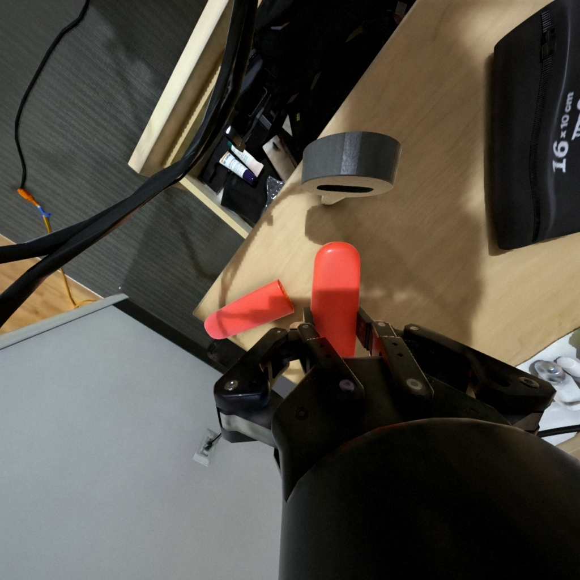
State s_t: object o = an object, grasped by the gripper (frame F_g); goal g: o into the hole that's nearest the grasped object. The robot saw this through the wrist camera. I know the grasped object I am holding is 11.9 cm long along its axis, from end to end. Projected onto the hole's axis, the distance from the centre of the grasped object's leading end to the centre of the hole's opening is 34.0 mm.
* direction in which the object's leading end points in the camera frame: [-0.01, -0.96, -0.29]
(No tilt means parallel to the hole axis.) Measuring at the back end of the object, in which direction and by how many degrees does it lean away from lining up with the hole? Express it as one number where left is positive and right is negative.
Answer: -5°
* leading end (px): [337, 241]
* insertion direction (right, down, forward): [0.06, -0.95, -0.31]
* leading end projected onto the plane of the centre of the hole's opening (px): [344, 193]
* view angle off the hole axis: 78°
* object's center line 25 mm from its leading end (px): [335, 273]
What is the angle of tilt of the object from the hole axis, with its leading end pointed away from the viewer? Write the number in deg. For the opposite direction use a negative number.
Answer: 0
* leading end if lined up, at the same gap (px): [336, 242]
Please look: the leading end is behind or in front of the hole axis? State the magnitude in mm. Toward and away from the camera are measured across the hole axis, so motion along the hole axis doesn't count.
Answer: Hard to tell from this view: somewhere between 4 mm behind and 16 mm behind. I'd look again from closer, or from another side.
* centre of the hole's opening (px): [344, 189]
